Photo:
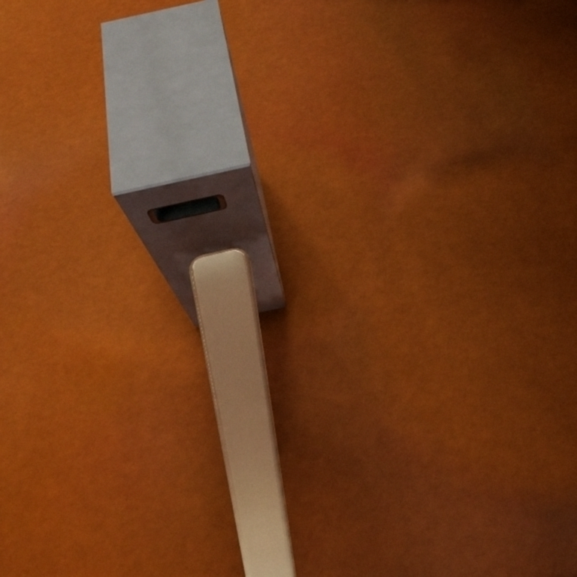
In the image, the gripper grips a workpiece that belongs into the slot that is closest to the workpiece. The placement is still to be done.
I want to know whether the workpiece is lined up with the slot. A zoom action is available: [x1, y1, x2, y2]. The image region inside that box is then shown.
[20, 180, 330, 490]
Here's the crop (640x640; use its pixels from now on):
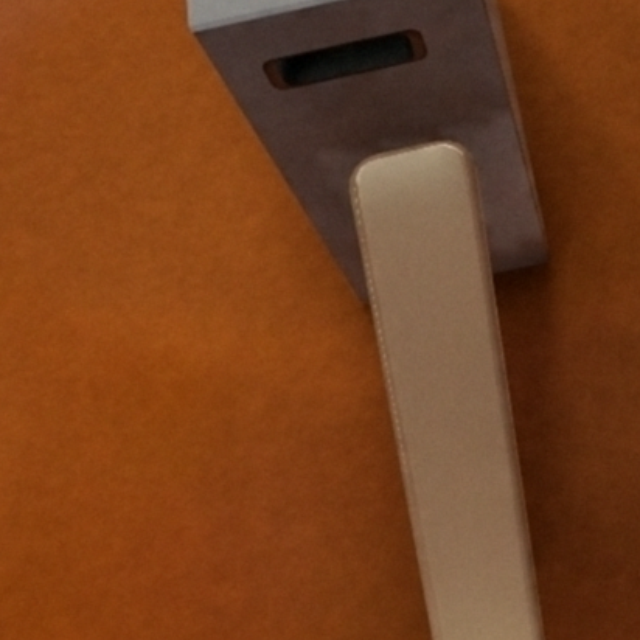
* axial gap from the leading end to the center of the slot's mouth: 11 mm
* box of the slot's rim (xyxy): [272, 32, 416, 87]
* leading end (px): (409, 153)
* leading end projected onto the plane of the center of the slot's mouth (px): (393, 55)

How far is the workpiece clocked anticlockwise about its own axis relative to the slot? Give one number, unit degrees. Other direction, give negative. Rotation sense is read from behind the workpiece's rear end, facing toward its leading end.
-1
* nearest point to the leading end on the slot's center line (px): (359, 158)

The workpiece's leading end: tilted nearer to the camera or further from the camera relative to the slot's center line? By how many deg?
further, 3 degrees

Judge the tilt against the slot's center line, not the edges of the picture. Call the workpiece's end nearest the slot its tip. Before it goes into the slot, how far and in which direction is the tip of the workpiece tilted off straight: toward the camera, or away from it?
3° away from the camera
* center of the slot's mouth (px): (346, 60)
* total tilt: 3 degrees
